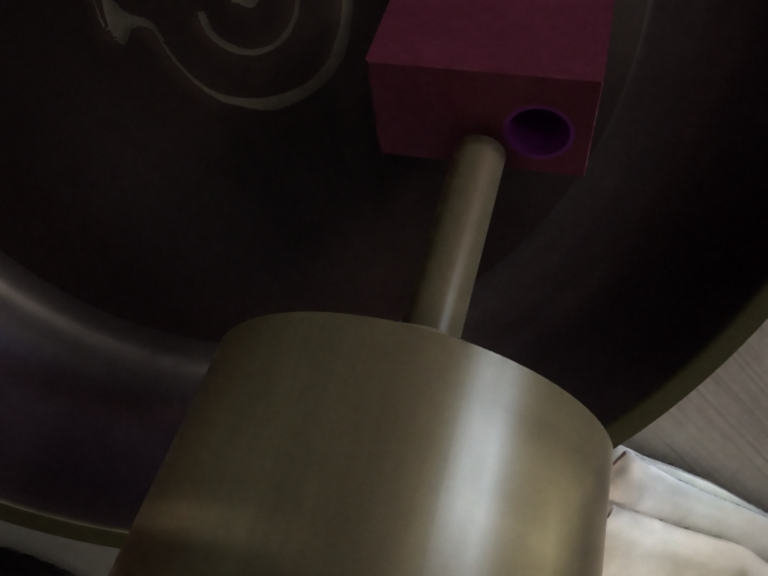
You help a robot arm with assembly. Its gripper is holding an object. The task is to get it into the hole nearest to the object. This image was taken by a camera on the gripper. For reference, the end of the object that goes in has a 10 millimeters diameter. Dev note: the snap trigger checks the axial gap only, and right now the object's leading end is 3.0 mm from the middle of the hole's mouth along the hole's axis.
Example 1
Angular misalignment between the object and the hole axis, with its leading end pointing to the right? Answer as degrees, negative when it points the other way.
1
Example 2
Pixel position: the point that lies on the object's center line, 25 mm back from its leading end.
x=451, y=255
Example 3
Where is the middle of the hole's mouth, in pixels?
x=538, y=133
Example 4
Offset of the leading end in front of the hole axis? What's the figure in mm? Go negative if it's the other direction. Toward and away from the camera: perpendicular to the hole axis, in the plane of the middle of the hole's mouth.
-5.3
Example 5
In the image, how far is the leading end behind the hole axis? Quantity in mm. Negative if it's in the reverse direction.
5.3
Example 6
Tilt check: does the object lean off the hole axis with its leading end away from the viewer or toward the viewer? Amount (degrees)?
1° toward
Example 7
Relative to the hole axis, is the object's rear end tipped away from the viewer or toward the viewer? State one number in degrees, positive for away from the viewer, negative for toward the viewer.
1
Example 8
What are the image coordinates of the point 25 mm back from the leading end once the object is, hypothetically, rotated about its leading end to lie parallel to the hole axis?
x=454, y=255
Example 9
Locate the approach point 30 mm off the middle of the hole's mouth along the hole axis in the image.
x=512, y=259
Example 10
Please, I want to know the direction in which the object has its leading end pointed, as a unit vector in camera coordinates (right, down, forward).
[0.27, -0.82, 0.50]
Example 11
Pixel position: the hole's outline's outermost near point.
x=544, y=109
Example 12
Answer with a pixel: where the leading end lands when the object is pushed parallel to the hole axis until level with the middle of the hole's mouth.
x=483, y=142
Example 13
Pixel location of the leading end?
x=480, y=153
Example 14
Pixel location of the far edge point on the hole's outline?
x=532, y=154
